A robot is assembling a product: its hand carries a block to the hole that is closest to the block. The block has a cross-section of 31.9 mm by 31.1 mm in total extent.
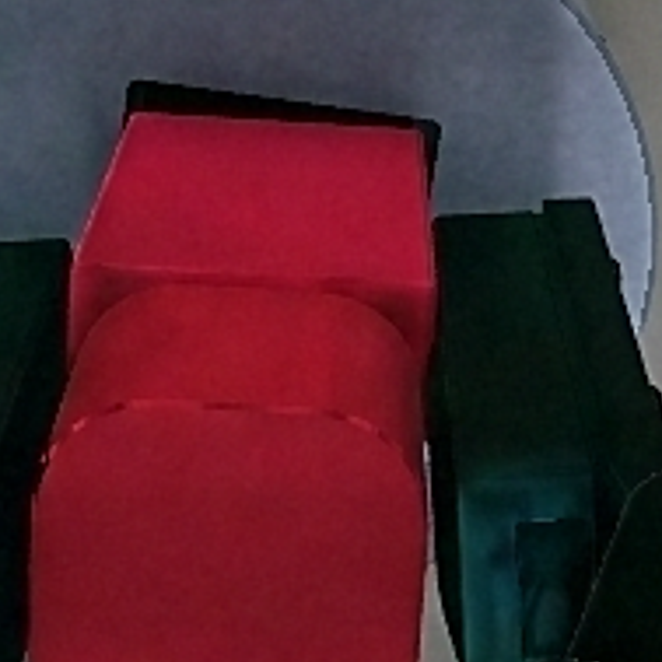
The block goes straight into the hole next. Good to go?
Not yet. Turn the block 4.9° clockwise, as seen from its tail end. Then slide it straight in.
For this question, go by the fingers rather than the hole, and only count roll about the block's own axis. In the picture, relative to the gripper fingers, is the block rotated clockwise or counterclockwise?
It's rotated clockwise.
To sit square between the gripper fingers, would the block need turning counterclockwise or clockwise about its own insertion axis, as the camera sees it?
Counterclockwise
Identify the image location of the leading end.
(268,261)
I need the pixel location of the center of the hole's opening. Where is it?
(264,249)
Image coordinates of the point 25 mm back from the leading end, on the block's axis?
(254,371)
